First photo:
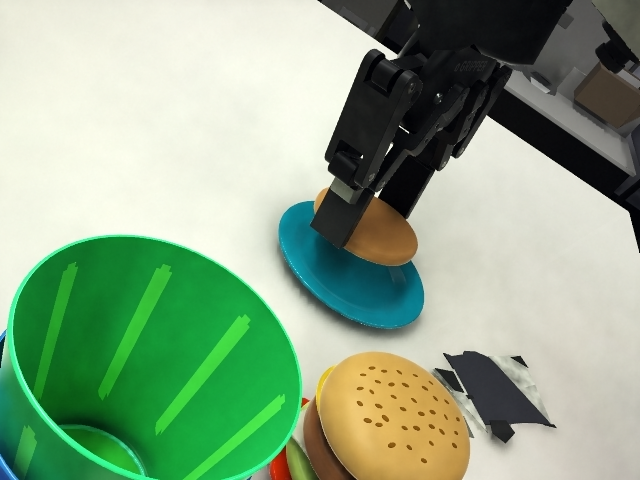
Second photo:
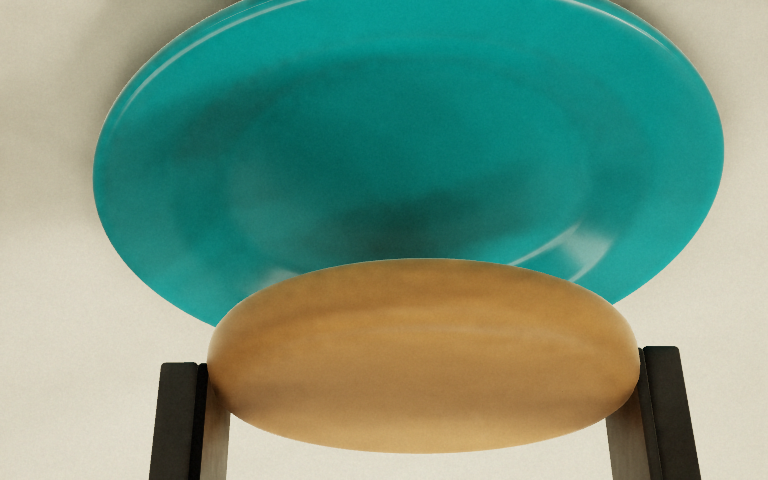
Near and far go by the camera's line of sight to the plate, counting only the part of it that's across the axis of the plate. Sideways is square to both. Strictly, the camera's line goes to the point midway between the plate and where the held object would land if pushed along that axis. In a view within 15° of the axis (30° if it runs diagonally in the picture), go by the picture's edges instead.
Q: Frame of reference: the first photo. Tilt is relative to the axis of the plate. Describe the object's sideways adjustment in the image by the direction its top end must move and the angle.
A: Right, 5°
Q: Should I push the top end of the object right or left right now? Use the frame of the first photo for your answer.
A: Right
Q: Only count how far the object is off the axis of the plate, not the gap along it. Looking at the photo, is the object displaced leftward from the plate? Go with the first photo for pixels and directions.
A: Yes
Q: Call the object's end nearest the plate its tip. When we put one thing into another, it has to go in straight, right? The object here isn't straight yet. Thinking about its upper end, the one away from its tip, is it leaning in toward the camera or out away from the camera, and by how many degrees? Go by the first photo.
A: Out away from the camera, 4 degrees.
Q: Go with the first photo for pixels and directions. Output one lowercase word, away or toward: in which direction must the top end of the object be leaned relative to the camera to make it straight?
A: toward
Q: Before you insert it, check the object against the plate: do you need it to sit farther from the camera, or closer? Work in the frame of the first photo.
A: Closer
